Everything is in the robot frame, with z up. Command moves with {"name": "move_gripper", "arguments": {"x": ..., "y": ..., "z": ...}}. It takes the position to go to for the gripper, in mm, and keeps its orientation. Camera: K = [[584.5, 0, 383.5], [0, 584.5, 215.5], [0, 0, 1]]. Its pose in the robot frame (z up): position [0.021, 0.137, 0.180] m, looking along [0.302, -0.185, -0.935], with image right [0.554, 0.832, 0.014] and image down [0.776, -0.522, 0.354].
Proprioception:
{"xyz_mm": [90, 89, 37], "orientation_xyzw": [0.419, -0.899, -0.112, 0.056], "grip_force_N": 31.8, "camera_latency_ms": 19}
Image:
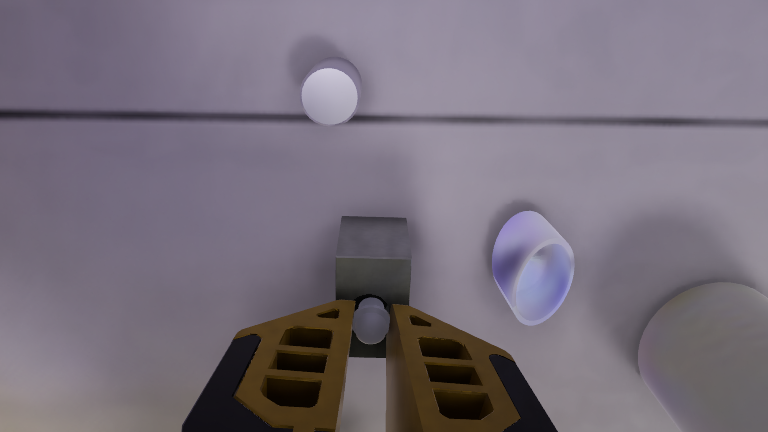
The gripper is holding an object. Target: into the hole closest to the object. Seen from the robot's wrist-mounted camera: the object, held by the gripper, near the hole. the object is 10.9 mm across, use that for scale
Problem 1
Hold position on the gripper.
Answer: {"name": "move_gripper", "arguments": {"x": 90, "y": 89, "z": 37}}
